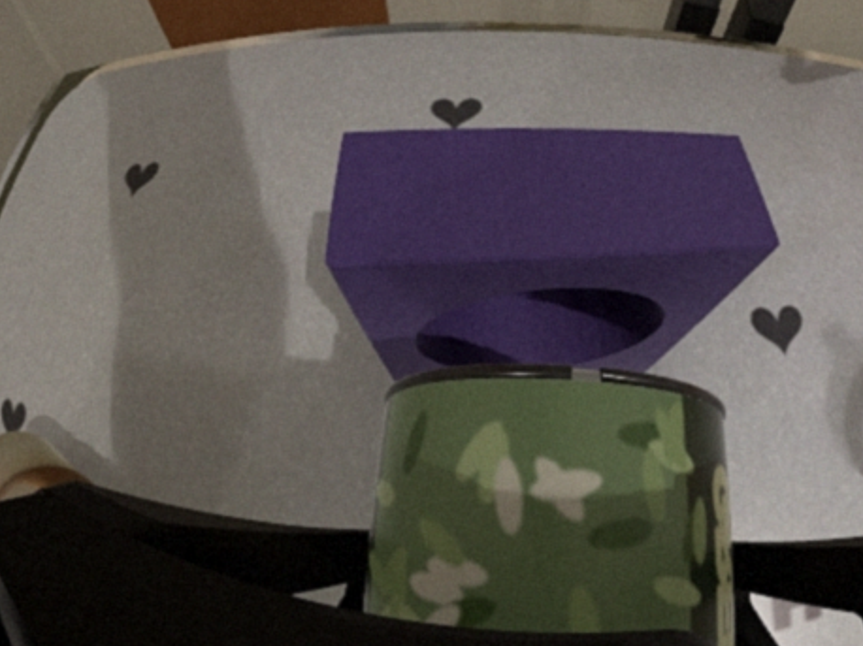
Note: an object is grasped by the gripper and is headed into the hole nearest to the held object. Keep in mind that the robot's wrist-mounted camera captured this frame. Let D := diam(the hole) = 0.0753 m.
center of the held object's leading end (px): x=554, y=419
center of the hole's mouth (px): x=541, y=338
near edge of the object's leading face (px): x=551, y=360
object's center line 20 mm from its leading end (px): x=551, y=508
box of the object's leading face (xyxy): [384, 361, 724, 449]
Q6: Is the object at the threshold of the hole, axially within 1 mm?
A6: no
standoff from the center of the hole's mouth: 30 mm
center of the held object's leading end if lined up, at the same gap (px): x=554, y=437
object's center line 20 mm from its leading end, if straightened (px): x=567, y=507
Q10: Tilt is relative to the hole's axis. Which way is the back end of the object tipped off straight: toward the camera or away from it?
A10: The back end is tipped toward the camera.
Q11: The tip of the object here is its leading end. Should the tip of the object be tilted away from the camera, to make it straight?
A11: No
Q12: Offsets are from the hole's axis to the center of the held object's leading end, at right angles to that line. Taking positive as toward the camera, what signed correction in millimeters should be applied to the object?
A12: -33 mm
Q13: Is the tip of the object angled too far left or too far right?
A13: Too far right
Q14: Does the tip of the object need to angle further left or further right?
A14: Further left
